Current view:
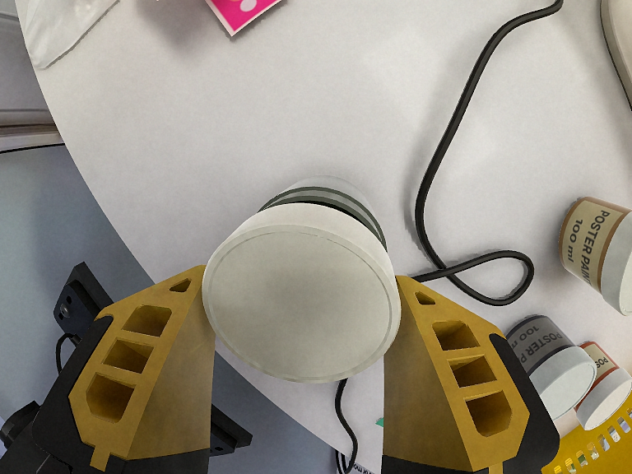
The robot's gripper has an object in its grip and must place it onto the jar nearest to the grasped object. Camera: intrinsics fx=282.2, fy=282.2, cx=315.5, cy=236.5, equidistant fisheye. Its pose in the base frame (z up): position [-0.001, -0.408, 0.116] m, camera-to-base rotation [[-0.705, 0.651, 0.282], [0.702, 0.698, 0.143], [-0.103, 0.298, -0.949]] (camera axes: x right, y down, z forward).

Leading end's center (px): (304, 289)
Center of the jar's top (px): (309, 273)
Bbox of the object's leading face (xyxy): [221, 202, 394, 352]
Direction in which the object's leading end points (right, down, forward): [0.13, -0.38, 0.92]
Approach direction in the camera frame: [0.10, -0.30, 0.95]
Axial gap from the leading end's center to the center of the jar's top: 4 mm
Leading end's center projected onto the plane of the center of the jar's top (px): (306, 283)
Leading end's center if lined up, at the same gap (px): (308, 278)

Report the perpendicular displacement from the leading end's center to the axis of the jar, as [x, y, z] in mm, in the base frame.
[-3.5, -1.9, 0.0]

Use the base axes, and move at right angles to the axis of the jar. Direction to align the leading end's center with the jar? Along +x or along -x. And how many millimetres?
-x, 4 mm

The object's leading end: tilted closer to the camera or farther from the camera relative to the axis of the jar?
Closer

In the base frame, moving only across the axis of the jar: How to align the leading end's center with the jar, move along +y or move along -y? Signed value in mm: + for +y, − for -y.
-2

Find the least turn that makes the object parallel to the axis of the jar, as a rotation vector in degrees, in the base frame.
[3, -4, 0]

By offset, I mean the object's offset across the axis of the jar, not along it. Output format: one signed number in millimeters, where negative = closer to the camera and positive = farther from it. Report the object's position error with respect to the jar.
4

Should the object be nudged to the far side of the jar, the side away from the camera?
No

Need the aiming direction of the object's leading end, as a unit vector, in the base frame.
[-0.08, -0.05, -1.00]
